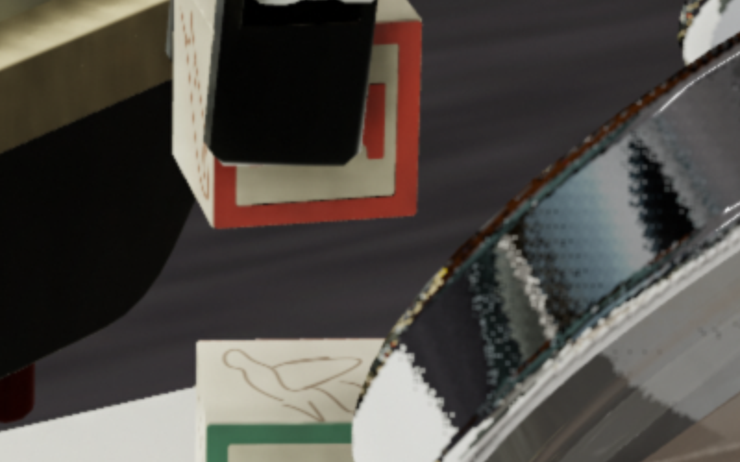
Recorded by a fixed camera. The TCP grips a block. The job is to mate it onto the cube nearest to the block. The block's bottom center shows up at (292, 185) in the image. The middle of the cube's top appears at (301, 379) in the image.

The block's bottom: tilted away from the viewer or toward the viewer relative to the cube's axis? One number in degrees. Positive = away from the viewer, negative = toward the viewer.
-1

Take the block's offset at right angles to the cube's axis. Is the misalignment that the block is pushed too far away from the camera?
No

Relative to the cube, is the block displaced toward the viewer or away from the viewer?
Toward the viewer

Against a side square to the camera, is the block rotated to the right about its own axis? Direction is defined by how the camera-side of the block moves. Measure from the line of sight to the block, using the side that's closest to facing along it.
Yes

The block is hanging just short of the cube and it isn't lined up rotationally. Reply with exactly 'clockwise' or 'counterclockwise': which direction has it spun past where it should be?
counterclockwise

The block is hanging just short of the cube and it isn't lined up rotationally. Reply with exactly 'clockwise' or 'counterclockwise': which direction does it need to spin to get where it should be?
clockwise
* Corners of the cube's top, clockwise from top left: (195, 338), (394, 336), (411, 422), (204, 424)
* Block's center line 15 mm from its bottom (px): (294, 87)
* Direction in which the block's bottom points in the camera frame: [0.02, 0.92, 0.38]
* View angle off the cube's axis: 66°
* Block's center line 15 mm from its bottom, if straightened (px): (294, 88)
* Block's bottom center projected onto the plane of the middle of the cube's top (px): (288, 383)
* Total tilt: 1°
